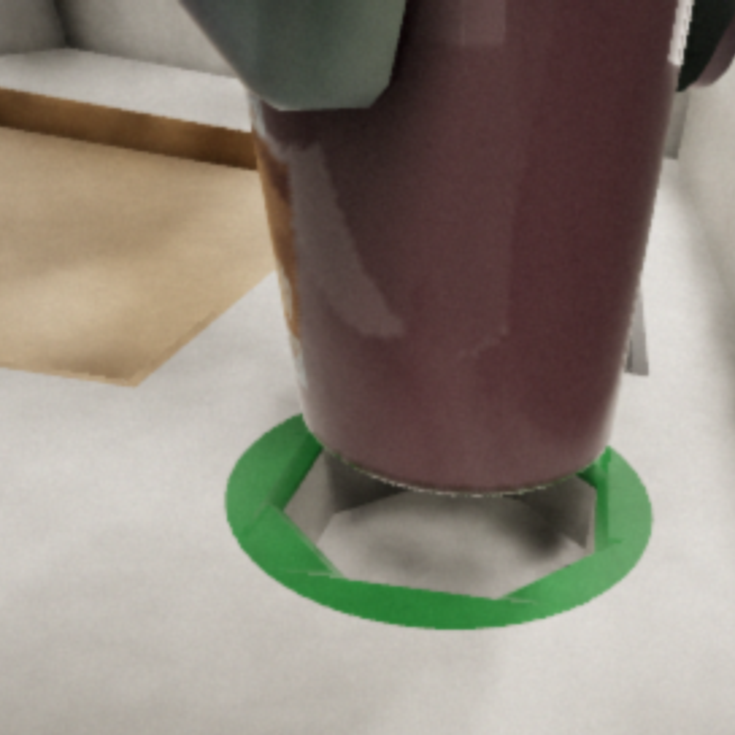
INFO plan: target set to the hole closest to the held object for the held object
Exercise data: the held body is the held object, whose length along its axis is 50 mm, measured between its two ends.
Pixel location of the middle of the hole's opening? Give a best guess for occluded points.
[452, 485]
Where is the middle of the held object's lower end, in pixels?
[463, 418]
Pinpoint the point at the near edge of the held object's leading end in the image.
[463, 504]
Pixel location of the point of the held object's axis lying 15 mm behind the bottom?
[464, 253]
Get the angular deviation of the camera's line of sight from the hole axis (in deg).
57
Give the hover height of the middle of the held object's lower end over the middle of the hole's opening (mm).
6.9
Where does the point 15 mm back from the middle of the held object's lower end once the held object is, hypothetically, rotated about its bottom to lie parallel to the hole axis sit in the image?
[466, 254]
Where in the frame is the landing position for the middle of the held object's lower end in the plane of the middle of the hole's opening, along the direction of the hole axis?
[462, 478]
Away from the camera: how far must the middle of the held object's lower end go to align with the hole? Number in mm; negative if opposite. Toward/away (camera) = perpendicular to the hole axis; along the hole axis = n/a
-1.5
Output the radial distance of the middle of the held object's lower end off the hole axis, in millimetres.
1.9
